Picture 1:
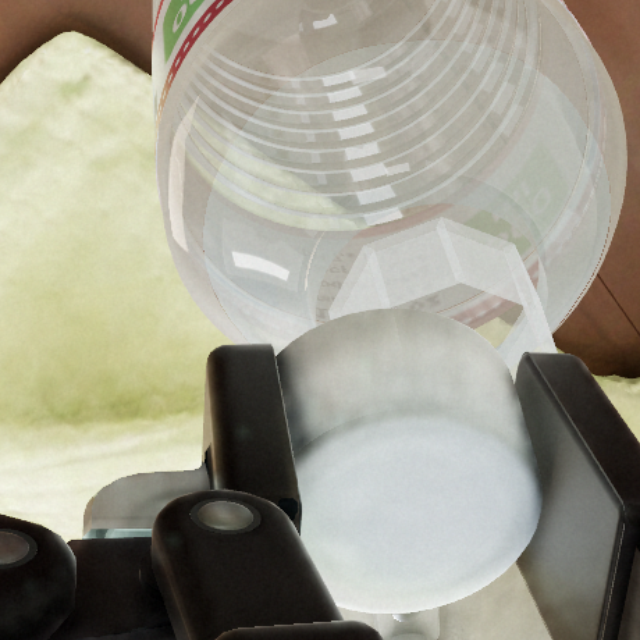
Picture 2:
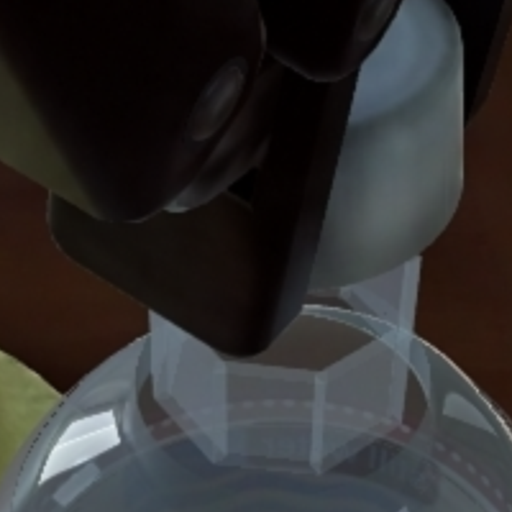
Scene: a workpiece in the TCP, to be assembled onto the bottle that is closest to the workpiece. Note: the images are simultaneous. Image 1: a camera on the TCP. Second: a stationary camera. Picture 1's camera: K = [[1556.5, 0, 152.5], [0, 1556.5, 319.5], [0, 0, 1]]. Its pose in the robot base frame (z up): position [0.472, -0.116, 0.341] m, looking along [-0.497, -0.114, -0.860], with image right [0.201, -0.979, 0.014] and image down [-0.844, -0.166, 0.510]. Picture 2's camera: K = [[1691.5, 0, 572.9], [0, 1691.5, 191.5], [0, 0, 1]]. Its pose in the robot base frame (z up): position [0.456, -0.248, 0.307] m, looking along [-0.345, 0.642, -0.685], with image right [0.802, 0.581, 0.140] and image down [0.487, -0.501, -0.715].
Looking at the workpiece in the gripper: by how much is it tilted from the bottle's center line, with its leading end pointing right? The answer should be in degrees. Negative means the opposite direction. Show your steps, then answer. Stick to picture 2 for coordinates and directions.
Leading end at (299, 179)
10 mm back along its center line: (295, 93)
If it were straight, that would be at (303, 97)
The difference has a component of 8.3 px left
At about 11.52 px/mm, that's 8.3 / 11.52 = 0.7 mm
Its back end leans asin(0.7 / 10) = 4° that way, so its leading end points right
So: +4

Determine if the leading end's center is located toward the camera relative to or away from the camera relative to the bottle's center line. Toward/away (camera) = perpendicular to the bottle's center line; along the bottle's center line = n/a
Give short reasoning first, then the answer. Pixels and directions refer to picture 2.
Picture 2: leading end at (299, 179), bottle at (288, 281)
Picture 1: leading end at (380, 416), bottle at (452, 367)
Let g be the gap along the axis, d the offset away from picture 2's camera, and s the offset to the right in picture 2
s ≈ 0.6 mm
In picture 2 it looks 9.4 mm out along the axis: 0.68 g + 0.74 d = 9.4
In picture 1 it looks -9.2 mm across the axis (right is positive): -0.99 d - 0.15 s = -9.2
Solving: g = 3.8 mm, d = 9.2 mm
So: away

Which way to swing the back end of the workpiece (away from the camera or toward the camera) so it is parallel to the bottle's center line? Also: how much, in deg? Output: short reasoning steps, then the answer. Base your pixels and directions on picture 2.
Leading end at (299, 179)
10 mm back along its center line: (295, 93)
If it were straight, that would be at (303, 97)
The difference has a component of 3.1 px away from the camera
At about 7.48 px/mm, that's 3.1 / 7.48 = 0.4 mm
Its back end leans asin(0.4 / 10) = 2° that way, so its leading end points toward the camera
So: toward, 2°
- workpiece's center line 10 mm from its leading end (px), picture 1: (393, 475)
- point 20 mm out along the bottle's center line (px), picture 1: (488, 473)
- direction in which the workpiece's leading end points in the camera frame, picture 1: [-0.01, -0.58, 0.81]
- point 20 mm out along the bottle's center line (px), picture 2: (294, 114)
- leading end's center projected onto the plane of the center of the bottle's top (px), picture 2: (298, 208)
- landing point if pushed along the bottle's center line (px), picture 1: (375, 397)
